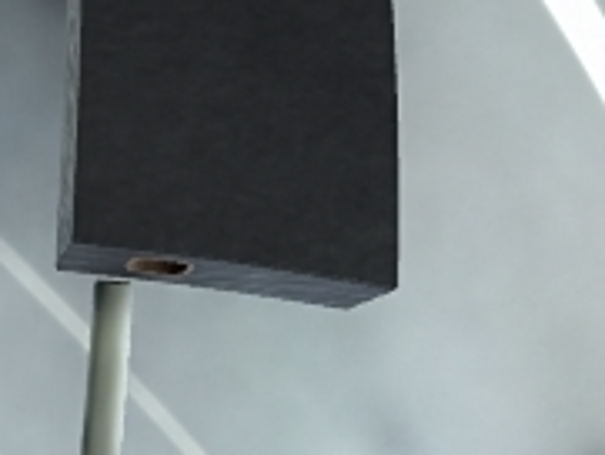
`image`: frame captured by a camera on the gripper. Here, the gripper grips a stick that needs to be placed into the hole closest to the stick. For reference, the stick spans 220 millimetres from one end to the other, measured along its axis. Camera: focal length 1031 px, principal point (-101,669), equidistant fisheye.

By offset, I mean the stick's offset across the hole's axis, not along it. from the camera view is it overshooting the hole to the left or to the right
to the left

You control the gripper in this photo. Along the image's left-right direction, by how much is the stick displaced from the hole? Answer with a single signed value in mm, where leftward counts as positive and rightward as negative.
+6.4 mm

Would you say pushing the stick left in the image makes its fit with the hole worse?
Yes

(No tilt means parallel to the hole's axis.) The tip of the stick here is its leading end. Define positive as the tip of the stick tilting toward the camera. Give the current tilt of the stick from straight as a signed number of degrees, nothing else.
13.7

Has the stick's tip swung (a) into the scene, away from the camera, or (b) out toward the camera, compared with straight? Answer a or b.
b

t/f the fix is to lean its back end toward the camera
true

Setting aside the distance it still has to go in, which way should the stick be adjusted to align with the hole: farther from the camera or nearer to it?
Nearer

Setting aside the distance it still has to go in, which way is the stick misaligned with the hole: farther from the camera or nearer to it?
Farther

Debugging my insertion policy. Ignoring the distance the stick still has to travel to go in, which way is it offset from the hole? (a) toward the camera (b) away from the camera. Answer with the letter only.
b
